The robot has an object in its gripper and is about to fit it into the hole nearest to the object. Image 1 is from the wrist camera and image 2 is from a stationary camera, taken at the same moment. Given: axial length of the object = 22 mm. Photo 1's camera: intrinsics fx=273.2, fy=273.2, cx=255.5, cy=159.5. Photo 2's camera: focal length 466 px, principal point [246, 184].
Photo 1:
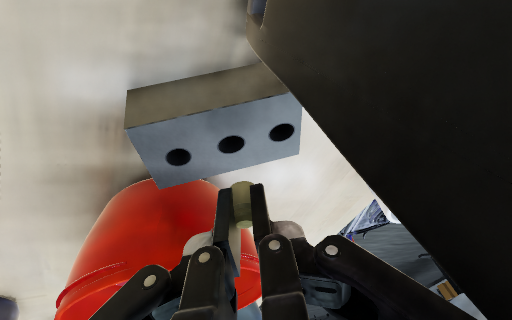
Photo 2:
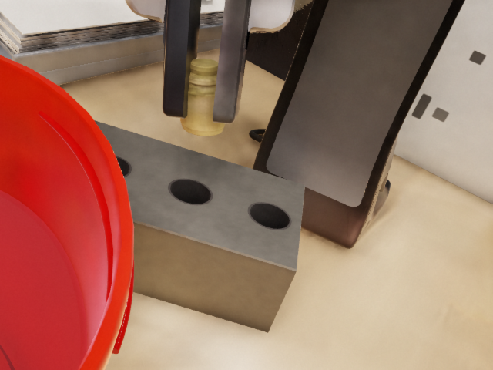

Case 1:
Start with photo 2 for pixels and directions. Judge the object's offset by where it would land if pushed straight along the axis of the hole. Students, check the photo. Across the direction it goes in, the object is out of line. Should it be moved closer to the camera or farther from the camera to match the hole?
Farther
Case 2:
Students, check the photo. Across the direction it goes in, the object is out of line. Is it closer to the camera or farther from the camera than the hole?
Closer
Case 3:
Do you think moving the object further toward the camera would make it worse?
Yes
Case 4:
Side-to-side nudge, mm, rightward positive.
1 mm
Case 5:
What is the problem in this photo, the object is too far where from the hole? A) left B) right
A
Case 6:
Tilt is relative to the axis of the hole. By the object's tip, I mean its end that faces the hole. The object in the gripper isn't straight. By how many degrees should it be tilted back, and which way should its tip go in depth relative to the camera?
3.3°, tip away from the camera
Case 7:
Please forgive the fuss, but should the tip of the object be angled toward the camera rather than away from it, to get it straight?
No
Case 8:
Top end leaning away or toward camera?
away
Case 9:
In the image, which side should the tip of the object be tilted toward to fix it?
Left
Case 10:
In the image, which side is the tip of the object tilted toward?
Right
